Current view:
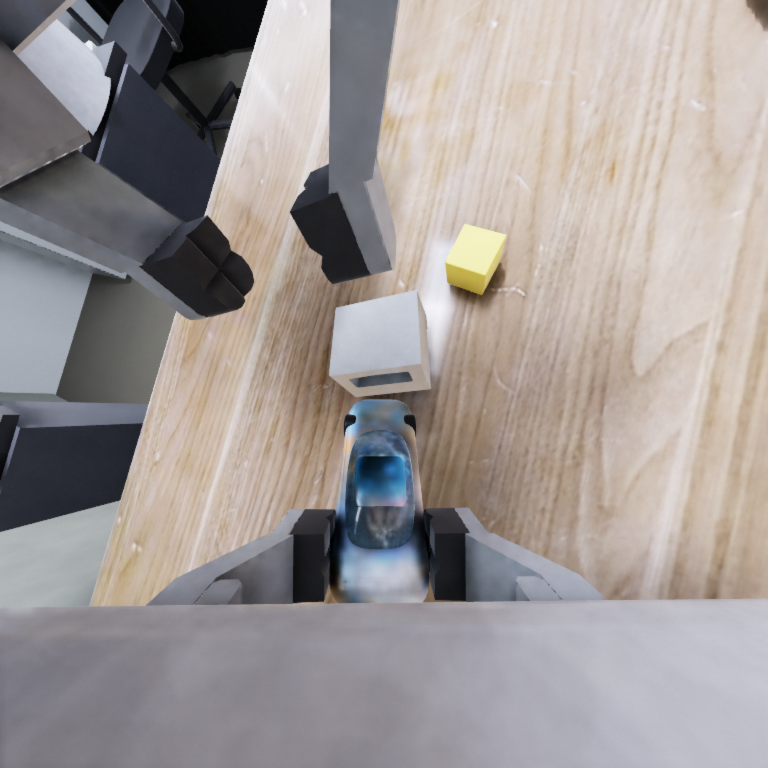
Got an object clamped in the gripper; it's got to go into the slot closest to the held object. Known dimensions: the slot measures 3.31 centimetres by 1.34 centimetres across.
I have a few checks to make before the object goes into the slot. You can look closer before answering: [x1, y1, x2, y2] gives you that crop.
[170, 260, 560, 650]
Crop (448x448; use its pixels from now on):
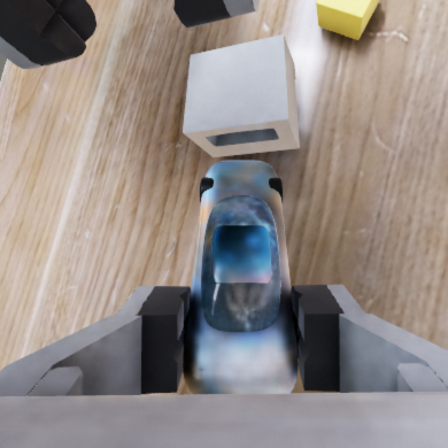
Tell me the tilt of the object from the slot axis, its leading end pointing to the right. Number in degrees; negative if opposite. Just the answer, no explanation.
0
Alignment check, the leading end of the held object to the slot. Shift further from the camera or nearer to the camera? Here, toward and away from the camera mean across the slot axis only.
further
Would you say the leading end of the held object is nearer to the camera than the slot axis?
yes
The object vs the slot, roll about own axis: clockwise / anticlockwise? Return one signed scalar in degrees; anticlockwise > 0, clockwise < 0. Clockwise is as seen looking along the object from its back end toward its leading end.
-18
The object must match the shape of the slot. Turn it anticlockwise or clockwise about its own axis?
anticlockwise
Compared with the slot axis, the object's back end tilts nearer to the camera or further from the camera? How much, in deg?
21 deg nearer
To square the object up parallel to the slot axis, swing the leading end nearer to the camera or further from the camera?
nearer
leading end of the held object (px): (241, 161)
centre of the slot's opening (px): (242, 137)
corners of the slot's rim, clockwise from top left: (203, 136), (273, 127), (279, 139), (215, 146)
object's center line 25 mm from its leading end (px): (241, 212)
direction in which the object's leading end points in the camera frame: [-0.01, -0.73, 0.69]
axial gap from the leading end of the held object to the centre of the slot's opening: 13.0 mm
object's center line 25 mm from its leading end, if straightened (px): (240, 220)
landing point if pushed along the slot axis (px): (241, 133)
